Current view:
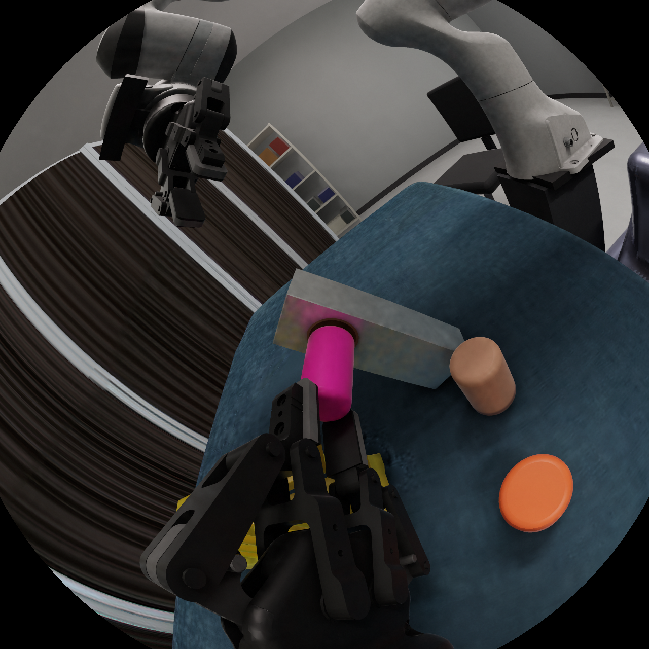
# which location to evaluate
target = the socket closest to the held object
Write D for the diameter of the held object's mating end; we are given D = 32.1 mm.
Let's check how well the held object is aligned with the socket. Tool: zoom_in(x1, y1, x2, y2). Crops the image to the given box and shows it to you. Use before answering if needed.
zoom_in(240, 250, 430, 440)
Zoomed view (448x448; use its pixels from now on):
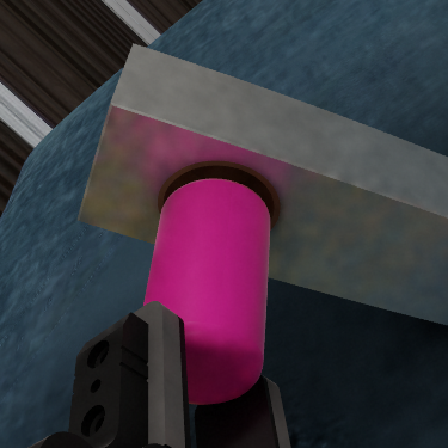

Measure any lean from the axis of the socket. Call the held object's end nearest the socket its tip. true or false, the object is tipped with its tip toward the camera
false

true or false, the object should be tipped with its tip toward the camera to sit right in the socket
true

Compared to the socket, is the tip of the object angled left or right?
Left.

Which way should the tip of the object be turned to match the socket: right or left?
Right

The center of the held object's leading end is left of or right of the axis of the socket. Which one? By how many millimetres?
left, 1 mm

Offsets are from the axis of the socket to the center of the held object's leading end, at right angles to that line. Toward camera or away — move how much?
2 mm away from the camera.

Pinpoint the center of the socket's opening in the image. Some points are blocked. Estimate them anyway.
(218, 207)

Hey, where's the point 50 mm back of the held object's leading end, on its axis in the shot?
(206, 364)

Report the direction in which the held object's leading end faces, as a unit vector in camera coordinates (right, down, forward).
[0.06, -0.60, 0.80]

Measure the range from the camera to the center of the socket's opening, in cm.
17.9 cm

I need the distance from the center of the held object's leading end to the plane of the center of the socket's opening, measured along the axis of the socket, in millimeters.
8 mm

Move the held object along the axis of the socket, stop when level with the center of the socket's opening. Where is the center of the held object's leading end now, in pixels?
(217, 203)
